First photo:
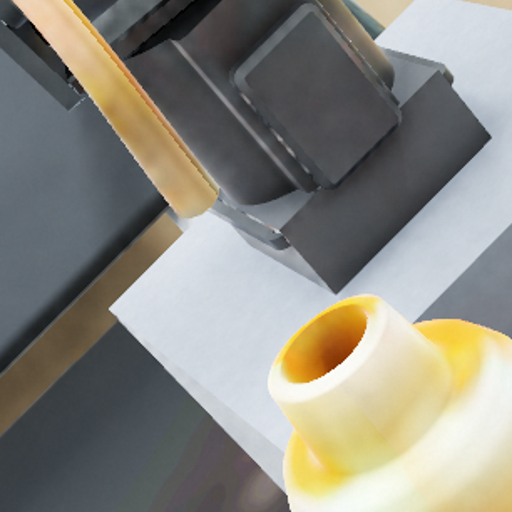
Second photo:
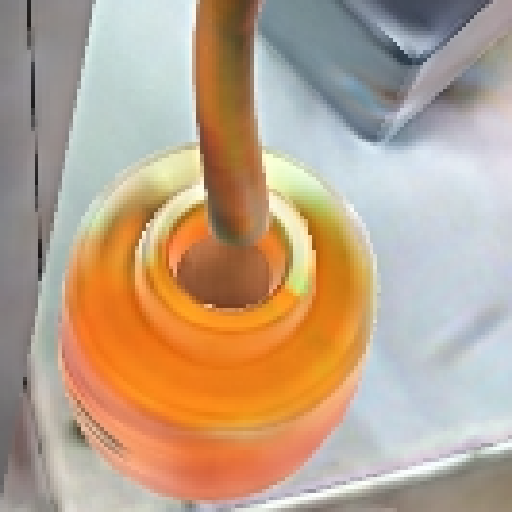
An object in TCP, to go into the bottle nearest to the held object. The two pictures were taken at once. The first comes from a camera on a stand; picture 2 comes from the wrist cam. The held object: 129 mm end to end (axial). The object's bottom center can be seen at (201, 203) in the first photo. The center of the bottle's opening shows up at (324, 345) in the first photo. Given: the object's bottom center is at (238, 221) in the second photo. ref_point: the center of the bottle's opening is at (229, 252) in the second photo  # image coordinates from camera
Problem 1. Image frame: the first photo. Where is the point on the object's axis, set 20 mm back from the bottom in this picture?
(110, 108)

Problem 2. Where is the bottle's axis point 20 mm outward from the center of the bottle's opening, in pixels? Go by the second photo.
(236, 214)

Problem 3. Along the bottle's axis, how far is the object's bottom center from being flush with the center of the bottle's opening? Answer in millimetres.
27.2 mm

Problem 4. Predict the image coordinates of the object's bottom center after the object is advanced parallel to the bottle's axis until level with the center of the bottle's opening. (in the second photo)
(227, 272)

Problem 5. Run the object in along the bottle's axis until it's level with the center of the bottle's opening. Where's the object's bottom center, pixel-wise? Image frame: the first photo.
(320, 336)

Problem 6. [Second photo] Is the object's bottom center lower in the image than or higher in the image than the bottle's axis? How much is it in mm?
2.6 mm lower

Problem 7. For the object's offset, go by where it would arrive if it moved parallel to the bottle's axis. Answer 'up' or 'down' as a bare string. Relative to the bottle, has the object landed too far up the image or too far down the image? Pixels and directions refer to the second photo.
down

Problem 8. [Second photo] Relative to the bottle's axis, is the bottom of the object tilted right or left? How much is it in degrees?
0 degrees

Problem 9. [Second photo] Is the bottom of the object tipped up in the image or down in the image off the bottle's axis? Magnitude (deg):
9 degrees down

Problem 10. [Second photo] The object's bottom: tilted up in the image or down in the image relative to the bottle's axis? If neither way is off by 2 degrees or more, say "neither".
down
